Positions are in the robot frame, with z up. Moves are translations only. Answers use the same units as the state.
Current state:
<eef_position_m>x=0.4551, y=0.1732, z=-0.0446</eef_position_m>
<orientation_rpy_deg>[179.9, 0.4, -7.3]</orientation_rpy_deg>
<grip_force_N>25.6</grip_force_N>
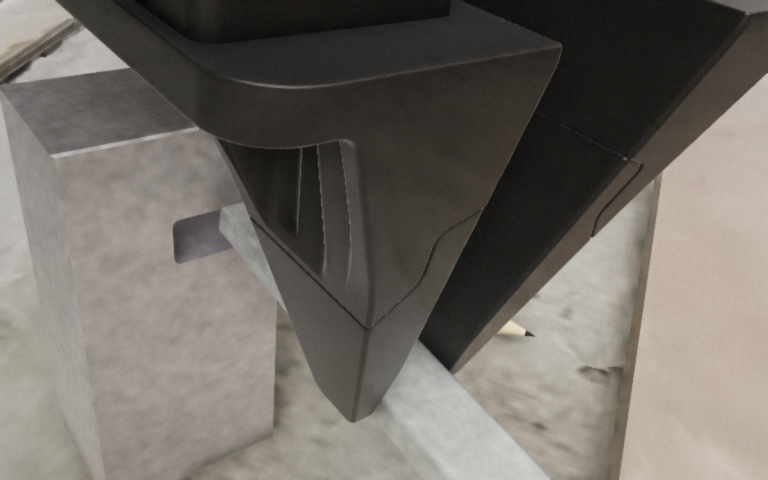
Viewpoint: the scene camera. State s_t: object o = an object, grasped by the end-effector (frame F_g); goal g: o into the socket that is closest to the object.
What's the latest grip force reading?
25.6 N

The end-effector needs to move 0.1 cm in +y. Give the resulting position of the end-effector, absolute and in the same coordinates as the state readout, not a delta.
x=0.4551, y=0.1742, z=-0.0446
